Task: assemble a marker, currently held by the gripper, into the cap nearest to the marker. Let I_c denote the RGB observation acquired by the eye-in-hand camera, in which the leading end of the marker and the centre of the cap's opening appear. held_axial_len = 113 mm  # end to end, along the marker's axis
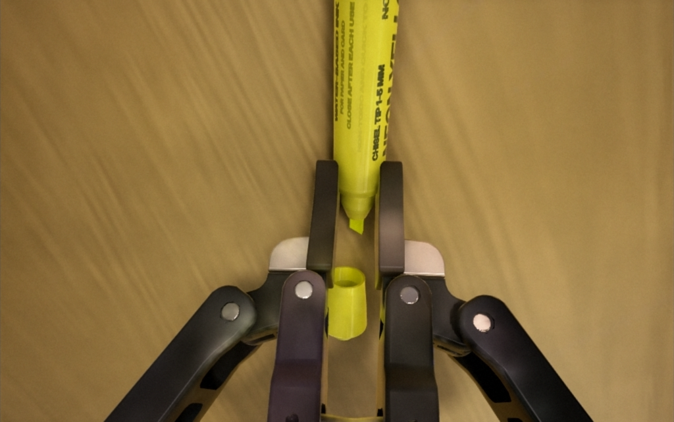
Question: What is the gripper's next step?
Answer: Swing the marker's back end 10° away from the viewer, pivoting on its leading end. Move the marker 3.9 mm to the left and 3.0 mm toward the viewer. Then push it straight in.
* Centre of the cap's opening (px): [345, 277]
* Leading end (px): [358, 231]
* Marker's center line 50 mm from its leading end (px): [365, 100]
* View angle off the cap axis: 55°
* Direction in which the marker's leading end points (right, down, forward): [-0.01, 0.81, 0.58]
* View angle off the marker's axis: 51°
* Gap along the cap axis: 18.3 mm
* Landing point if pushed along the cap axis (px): [356, 273]
